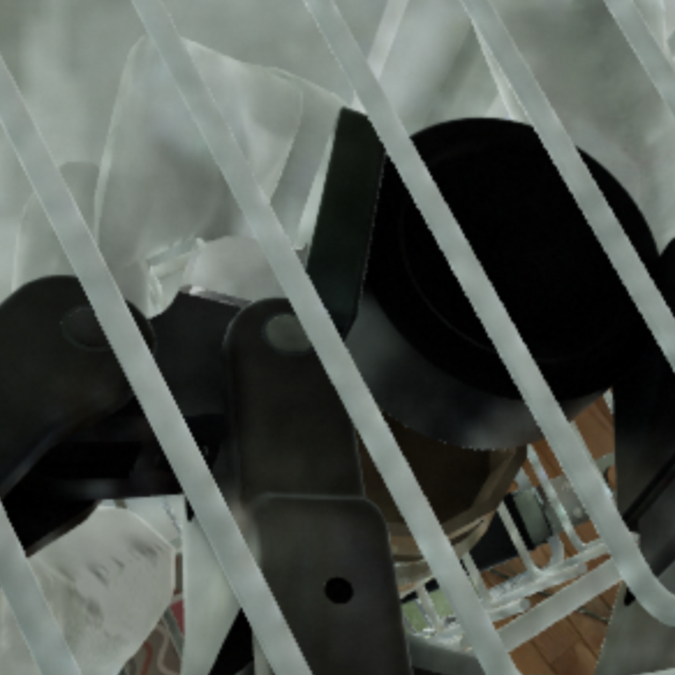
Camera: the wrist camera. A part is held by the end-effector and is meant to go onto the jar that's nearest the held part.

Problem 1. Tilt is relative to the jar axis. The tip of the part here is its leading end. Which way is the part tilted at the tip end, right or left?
Left
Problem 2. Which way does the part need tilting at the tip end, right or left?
Right
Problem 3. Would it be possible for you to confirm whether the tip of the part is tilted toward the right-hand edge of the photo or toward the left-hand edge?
It is tilted toward the left-hand edge.
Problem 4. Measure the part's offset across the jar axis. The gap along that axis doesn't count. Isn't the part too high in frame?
Yes
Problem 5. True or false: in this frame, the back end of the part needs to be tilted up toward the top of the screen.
False
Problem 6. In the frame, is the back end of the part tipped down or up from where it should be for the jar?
up
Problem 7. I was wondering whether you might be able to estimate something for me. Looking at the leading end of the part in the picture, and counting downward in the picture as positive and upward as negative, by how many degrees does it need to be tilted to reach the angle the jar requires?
-6°
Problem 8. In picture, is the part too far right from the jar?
Yes
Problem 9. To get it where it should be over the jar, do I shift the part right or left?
left
